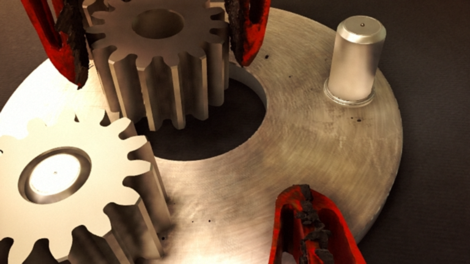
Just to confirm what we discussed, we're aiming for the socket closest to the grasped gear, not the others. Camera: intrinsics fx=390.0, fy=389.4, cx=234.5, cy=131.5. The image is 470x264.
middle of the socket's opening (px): [193, 102]
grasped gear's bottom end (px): [167, 85]
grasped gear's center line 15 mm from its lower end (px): [162, 51]
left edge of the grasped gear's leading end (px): [104, 94]
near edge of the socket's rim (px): [207, 157]
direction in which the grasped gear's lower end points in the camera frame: [-0.03, 0.65, 0.76]
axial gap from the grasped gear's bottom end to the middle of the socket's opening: 4 mm
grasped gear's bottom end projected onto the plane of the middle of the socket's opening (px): [169, 95]

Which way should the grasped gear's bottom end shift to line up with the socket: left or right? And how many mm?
8 mm right

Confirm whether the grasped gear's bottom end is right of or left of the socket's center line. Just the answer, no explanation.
left

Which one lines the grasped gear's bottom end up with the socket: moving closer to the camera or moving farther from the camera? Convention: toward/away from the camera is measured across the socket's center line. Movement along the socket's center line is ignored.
closer

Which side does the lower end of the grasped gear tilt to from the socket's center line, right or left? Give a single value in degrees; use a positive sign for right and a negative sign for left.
-4

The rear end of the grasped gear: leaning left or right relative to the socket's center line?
right

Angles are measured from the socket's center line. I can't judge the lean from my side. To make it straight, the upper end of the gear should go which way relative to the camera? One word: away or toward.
away

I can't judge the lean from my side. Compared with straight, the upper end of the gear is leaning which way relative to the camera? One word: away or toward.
toward
